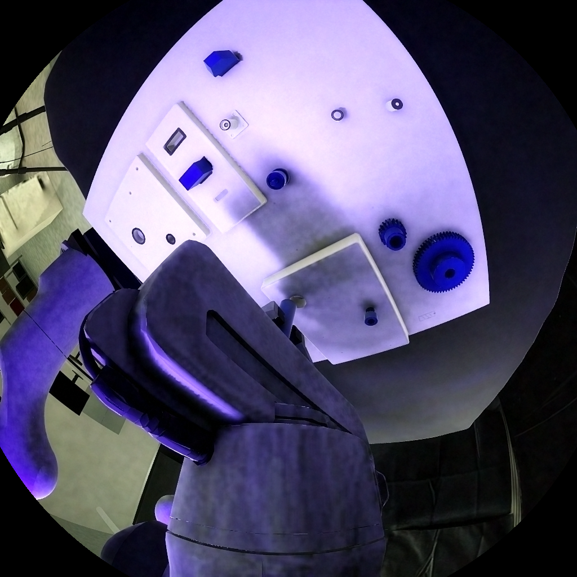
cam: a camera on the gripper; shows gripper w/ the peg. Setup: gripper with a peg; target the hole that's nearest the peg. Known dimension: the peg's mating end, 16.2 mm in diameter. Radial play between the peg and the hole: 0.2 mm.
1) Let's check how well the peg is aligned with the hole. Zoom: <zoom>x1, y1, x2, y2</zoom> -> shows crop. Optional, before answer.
<zoom>240, 260, 340, 360</zoom>
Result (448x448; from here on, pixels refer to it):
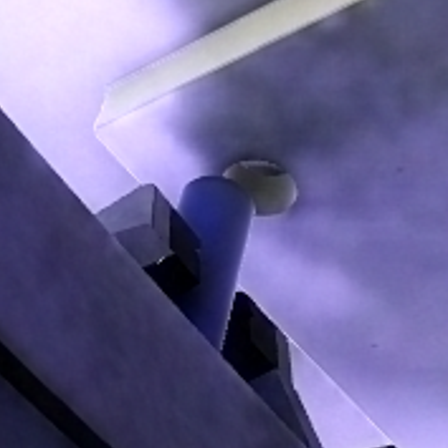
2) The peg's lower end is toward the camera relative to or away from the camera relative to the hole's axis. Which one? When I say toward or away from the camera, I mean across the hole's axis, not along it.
toward
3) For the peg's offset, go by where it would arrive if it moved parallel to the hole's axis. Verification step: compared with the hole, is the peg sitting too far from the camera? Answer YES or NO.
NO
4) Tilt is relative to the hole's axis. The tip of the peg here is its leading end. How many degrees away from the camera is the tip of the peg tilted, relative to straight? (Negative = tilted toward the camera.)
6°
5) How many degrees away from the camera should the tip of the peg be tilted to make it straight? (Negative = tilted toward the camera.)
-6°
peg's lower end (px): [217, 204]
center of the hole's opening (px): [258, 189]
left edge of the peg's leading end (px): [179, 195]
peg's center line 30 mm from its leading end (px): [188, 302]
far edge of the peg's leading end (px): [210, 232]
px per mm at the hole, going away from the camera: 3.2
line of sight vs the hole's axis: 44°
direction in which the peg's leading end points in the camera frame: [0.18, -0.56, 0.81]
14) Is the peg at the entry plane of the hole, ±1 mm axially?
no
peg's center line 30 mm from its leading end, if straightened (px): [188, 312]
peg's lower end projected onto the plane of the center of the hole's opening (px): [226, 169]
